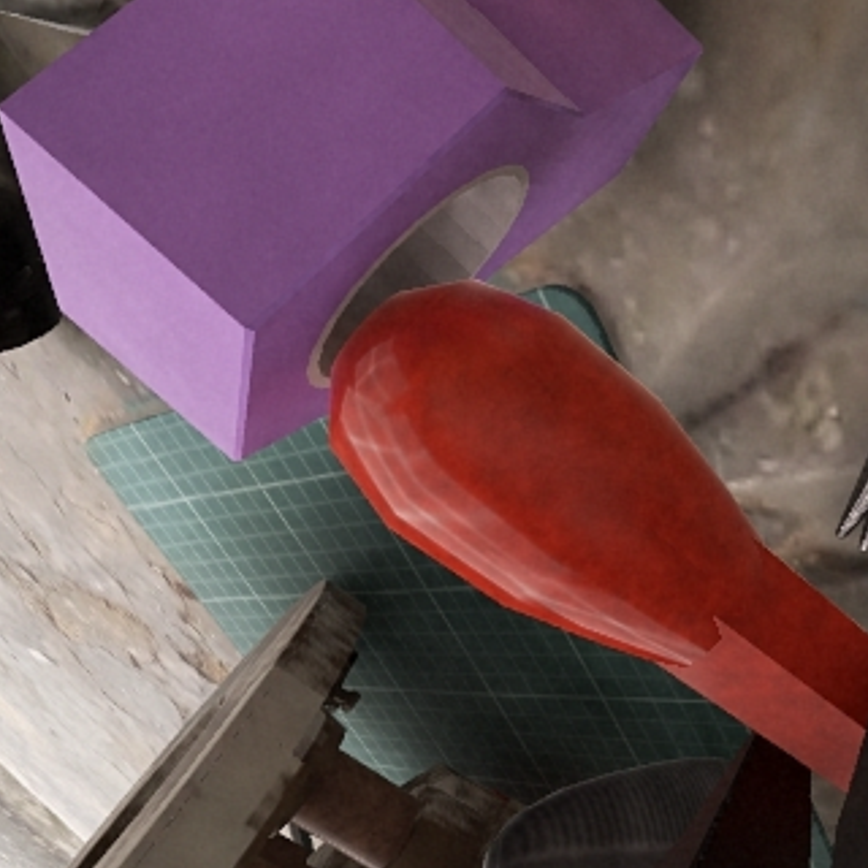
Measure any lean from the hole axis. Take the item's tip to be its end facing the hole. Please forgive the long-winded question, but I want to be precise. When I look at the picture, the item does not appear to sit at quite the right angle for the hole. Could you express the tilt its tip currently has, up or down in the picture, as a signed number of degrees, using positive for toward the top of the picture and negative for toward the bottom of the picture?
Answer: -4.6°
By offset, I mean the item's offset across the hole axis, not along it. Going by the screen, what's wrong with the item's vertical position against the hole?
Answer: It's low
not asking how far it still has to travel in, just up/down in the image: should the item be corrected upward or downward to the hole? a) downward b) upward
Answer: b
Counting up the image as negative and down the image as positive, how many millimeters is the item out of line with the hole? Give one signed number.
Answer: +11 mm
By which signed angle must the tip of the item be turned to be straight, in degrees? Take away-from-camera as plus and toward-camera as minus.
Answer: +2.8°
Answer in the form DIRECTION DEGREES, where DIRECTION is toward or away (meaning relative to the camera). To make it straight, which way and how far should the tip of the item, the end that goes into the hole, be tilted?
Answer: away 2.8
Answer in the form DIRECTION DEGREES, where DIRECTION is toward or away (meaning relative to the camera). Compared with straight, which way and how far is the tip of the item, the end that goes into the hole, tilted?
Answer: toward 2.8
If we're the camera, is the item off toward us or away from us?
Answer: toward us
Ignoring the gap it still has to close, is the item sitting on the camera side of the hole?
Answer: Yes
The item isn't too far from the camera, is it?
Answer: No, it isn't.
